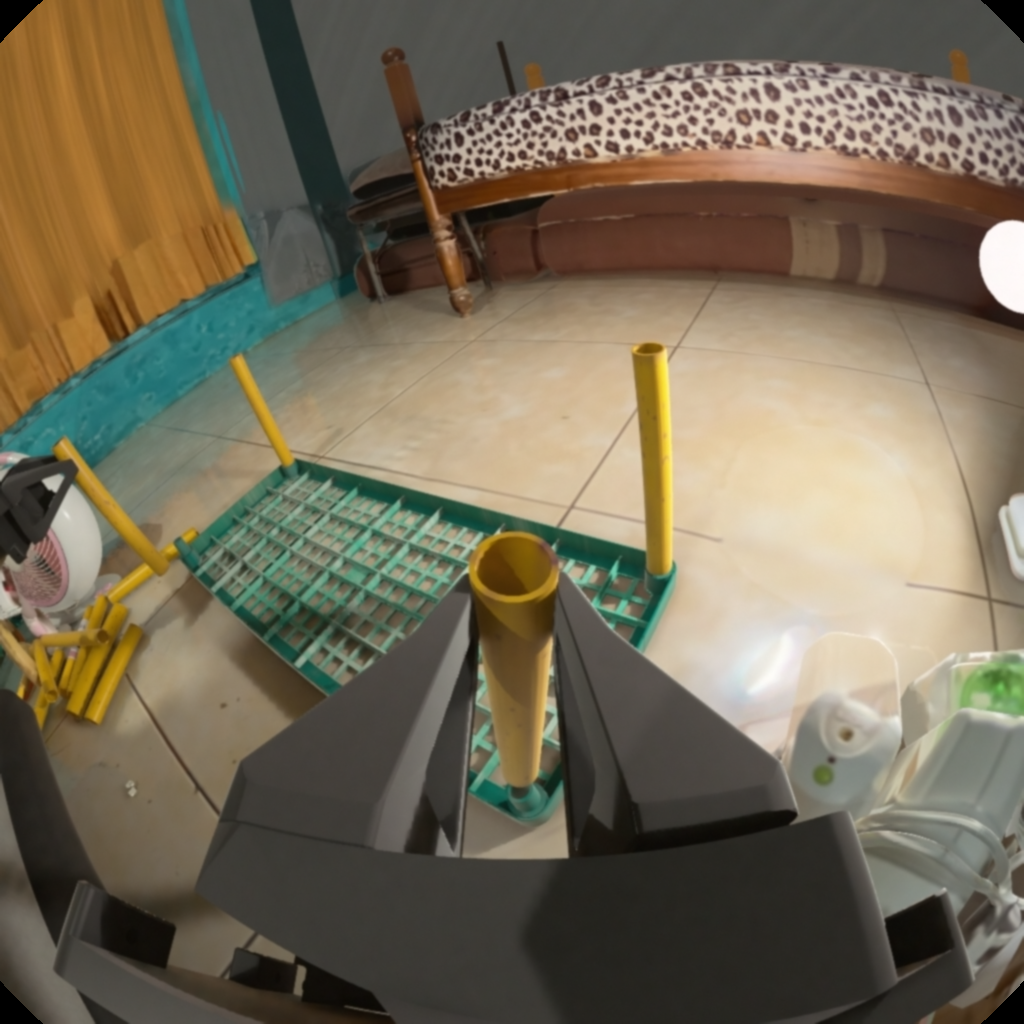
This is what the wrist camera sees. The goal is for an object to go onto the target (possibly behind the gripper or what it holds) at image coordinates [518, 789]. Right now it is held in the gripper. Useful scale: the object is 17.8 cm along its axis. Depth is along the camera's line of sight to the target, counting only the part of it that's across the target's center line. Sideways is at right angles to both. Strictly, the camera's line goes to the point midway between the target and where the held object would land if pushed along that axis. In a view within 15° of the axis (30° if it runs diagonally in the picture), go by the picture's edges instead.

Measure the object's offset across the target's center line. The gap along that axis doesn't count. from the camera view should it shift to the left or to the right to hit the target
to the left
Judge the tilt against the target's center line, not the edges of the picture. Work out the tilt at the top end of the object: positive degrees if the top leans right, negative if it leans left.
+6.8°
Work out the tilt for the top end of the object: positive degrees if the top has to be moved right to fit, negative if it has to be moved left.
-6.8°
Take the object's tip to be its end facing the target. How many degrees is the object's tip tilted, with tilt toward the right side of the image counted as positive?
-6.8°
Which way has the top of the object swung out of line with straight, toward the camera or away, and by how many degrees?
Toward the camera, 10.3°
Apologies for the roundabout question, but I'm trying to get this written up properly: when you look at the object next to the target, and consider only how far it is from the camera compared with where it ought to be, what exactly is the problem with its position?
It's too far from the camera
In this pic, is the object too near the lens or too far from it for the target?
Too far
